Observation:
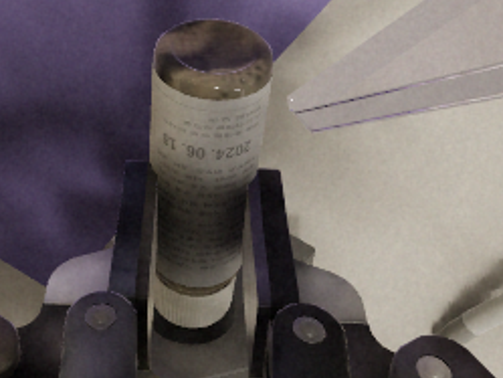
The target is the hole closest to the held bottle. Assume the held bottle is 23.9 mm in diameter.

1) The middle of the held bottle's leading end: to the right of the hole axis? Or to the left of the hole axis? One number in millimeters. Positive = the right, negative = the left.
0
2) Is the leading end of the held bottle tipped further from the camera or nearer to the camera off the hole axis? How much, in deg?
7 deg further
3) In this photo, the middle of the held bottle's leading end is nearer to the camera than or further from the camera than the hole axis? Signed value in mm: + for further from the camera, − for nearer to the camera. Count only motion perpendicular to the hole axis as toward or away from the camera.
0
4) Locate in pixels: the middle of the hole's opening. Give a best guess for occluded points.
(188, 305)
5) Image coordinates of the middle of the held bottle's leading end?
(191, 293)
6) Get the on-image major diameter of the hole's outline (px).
95
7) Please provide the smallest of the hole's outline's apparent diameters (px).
74
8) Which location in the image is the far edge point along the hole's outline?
(191, 270)
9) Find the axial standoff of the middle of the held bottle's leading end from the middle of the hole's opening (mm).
4
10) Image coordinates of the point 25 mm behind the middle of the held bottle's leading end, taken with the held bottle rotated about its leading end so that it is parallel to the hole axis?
(197, 219)
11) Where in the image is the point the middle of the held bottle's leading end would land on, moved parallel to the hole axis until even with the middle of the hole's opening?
(190, 304)
